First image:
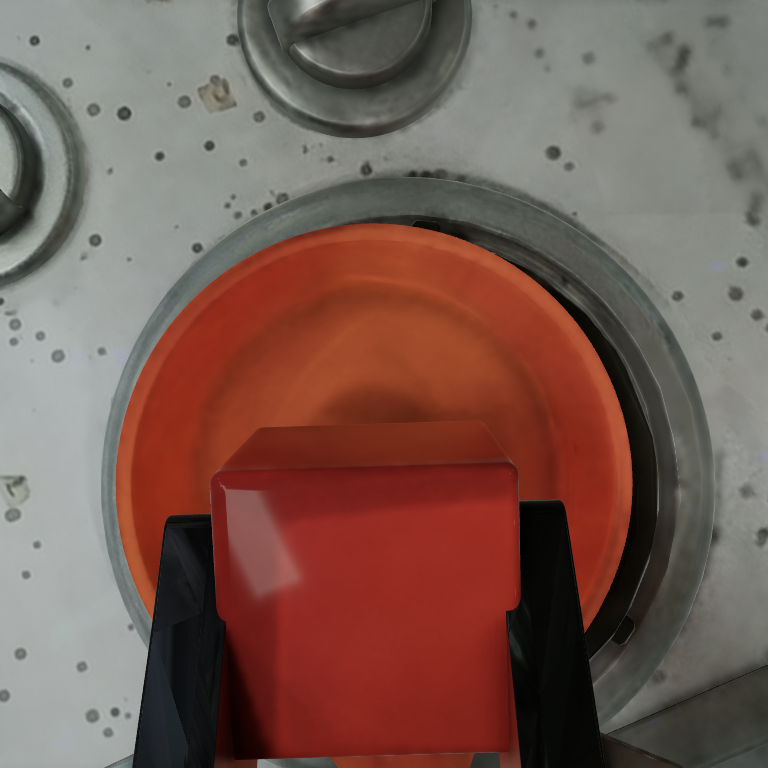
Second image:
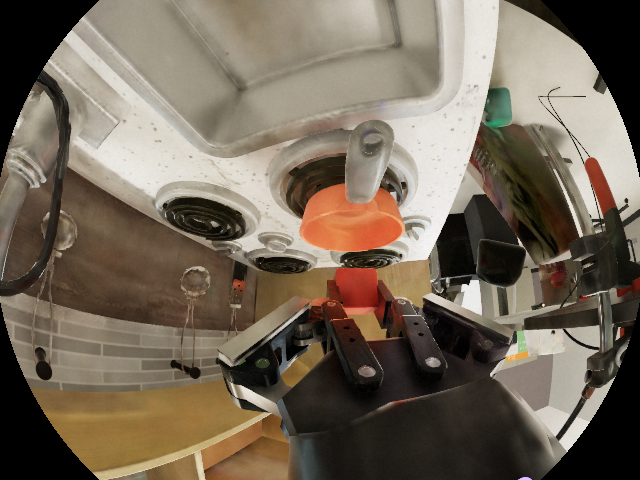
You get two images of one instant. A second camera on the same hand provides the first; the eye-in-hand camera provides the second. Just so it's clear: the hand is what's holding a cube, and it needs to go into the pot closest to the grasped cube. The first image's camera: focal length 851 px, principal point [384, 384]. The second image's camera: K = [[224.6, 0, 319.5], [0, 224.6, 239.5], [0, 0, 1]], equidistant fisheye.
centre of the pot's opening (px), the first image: [372, 483]
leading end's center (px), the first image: [373, 533]
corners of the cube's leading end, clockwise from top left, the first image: [254, 426], [485, 418], [490, 637], [265, 644]
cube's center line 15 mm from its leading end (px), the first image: [371, 570]
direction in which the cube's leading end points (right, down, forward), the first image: [0.01, -0.11, 0.99]
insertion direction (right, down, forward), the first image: [0.01, 0.03, 1.00]
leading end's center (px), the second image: [353, 274]
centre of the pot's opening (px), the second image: [352, 235]
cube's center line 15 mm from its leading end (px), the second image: [354, 293]
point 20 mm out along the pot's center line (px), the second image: [353, 257]
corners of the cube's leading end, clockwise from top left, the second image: [336, 267], [377, 267], [367, 280], [332, 280]
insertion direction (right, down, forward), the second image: [0.02, -0.93, 0.36]
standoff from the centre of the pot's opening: 34.7 mm
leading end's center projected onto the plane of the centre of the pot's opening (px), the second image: [352, 233]
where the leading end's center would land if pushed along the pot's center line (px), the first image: [377, 503]
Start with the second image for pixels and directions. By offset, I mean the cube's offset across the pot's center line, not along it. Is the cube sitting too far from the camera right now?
No
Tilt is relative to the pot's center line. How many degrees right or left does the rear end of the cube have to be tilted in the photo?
2° left.
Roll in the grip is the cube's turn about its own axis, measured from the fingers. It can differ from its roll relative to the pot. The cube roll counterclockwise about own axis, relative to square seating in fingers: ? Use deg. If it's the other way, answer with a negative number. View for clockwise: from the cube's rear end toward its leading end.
-1
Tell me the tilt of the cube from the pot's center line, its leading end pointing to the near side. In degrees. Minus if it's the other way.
-8
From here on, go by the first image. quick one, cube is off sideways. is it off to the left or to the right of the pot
to the right
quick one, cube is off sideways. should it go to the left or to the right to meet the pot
to the left
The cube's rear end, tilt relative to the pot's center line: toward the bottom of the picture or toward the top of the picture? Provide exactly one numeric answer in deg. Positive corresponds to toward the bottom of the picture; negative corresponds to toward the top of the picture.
8
